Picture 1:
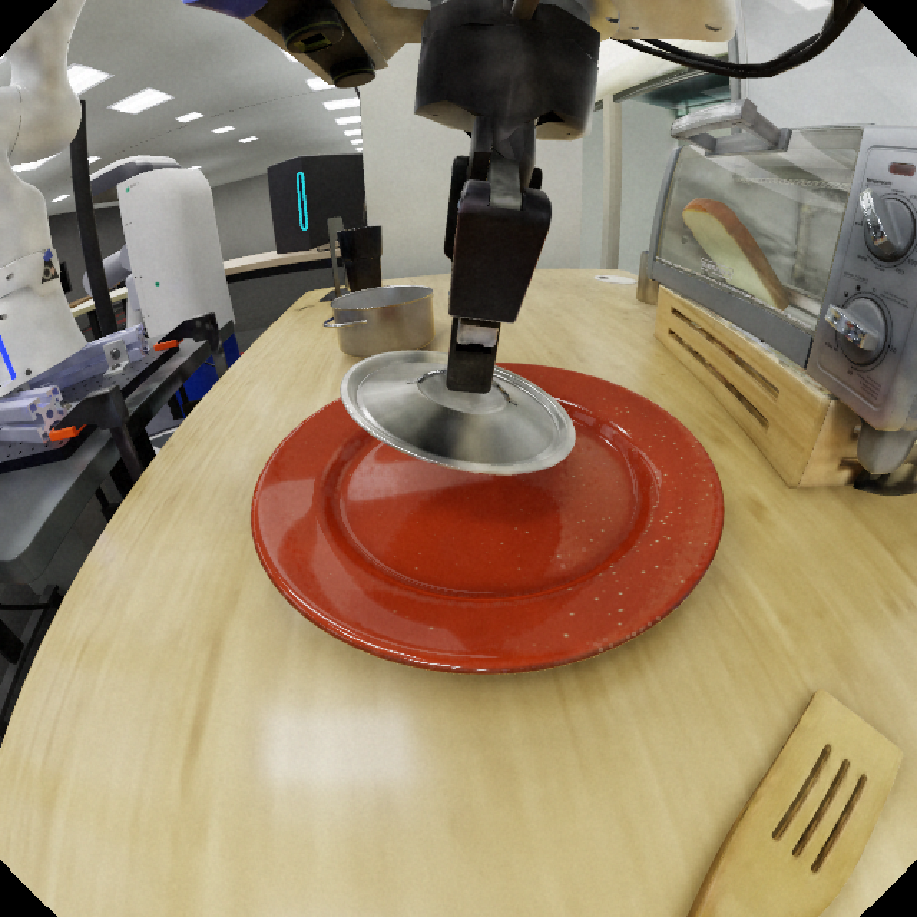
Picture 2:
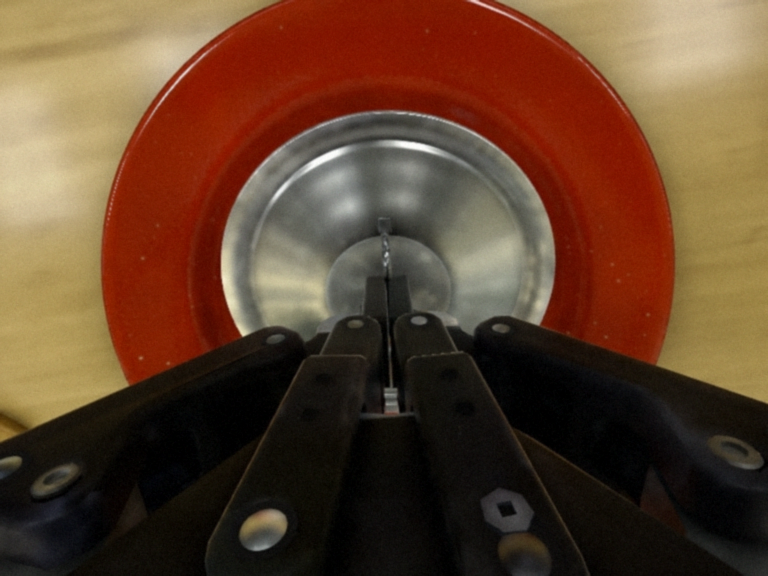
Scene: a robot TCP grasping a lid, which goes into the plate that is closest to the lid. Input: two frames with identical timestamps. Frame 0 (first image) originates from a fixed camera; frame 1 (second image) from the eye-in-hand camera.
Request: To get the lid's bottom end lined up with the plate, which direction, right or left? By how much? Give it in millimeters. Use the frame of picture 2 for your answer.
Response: 0.2 mm right
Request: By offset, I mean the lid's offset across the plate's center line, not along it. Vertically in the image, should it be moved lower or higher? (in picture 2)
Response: Lower
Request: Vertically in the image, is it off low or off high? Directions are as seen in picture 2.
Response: High
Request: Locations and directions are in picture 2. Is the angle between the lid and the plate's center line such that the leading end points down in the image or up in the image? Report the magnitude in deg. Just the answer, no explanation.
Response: 16° up
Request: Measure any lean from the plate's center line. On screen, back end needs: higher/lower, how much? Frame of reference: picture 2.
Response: Higher, 16°
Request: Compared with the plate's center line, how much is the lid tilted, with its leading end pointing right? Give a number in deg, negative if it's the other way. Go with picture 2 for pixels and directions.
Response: -1
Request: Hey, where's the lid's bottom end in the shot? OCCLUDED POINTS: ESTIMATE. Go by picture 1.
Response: [459, 406]
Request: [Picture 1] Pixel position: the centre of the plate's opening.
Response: [485, 447]
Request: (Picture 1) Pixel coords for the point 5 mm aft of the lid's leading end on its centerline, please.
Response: [461, 398]
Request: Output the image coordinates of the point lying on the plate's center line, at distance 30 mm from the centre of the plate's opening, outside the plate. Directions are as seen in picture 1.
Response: [484, 397]
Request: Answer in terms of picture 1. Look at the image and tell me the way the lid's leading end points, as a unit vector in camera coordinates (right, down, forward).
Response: [-0.23, 0.80, 0.55]
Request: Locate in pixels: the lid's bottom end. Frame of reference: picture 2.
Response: [387, 283]
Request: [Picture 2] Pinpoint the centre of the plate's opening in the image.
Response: [387, 301]
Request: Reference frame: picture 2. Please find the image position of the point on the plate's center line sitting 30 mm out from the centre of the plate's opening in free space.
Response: [387, 319]
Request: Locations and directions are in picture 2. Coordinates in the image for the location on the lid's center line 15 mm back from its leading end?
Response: [388, 302]
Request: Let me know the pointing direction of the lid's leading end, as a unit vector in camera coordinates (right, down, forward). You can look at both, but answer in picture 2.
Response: [-0.01, -0.46, 0.89]
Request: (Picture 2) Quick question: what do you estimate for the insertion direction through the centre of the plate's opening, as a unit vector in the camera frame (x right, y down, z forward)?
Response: [0.01, -0.19, 0.98]
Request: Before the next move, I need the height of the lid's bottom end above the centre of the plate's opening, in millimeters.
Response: 25.3
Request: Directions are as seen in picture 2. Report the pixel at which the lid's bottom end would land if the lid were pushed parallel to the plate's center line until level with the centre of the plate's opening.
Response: [387, 273]
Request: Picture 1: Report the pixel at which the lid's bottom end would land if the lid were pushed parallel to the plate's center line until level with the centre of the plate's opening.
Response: [461, 448]
